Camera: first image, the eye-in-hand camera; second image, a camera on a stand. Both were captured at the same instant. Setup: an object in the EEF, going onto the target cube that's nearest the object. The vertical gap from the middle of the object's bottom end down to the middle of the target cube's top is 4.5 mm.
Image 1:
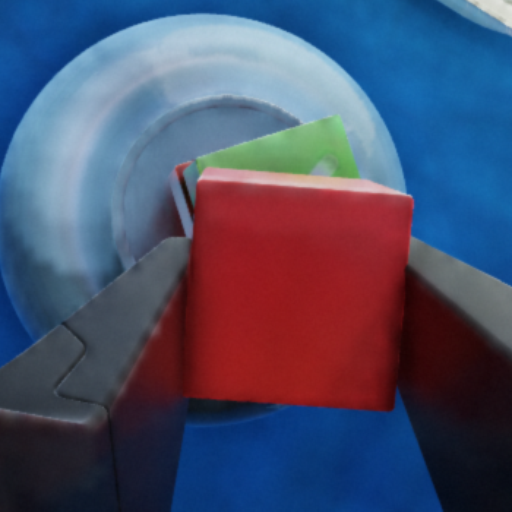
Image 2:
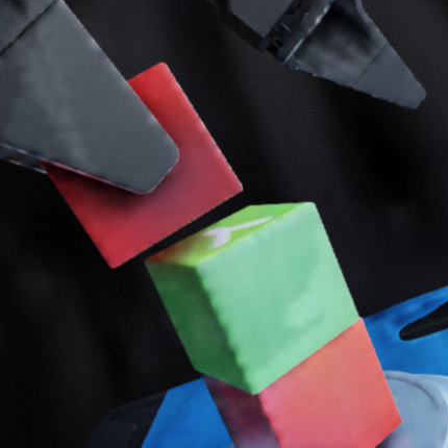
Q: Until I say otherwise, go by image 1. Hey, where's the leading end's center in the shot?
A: [280, 256]
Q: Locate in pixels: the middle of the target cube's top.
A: [294, 211]
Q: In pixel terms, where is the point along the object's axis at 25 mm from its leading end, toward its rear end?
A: [294, 289]
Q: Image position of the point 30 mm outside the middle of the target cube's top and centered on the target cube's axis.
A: [345, 206]
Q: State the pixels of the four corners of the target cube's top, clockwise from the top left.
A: [194, 158], [340, 112], [391, 262], [245, 315]
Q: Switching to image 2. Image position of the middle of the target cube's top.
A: [226, 231]
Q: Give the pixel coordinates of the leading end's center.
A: [181, 225]
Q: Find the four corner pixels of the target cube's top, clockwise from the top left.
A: [141, 260], [249, 204], [315, 200], [196, 266]
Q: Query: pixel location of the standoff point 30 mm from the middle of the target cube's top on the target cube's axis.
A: [170, 101]
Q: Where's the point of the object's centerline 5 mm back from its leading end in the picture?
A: [168, 206]
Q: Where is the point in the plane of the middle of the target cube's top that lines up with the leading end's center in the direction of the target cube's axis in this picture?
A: [189, 244]
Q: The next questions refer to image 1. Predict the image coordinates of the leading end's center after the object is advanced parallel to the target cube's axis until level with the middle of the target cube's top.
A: [275, 255]
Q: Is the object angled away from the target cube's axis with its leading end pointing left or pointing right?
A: Right
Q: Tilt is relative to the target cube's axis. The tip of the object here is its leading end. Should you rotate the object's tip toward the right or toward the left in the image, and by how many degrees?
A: Toward the left, 8°
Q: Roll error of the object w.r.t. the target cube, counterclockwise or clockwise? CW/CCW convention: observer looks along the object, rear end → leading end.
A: Clockwise
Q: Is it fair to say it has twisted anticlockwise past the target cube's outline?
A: No
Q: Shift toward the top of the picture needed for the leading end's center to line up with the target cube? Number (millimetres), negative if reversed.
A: +8.2
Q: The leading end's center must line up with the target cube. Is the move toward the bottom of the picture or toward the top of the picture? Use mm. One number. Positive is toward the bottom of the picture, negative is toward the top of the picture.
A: -8.2
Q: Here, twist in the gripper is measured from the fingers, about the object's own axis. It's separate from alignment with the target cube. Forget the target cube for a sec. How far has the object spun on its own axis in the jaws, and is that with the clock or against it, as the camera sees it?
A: 6 degrees with the clock
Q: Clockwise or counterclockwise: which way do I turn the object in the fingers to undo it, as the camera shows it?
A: counterclockwise
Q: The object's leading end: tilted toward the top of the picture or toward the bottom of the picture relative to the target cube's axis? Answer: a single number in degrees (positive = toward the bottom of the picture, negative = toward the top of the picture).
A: -8
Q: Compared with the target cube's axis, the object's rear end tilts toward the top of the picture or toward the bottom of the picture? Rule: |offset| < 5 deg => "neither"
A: Down
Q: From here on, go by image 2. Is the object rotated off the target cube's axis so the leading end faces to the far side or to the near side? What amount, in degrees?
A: Near side, 8 deg
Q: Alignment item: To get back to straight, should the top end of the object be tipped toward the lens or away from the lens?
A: The top end should be tipped 8° toward the lens.
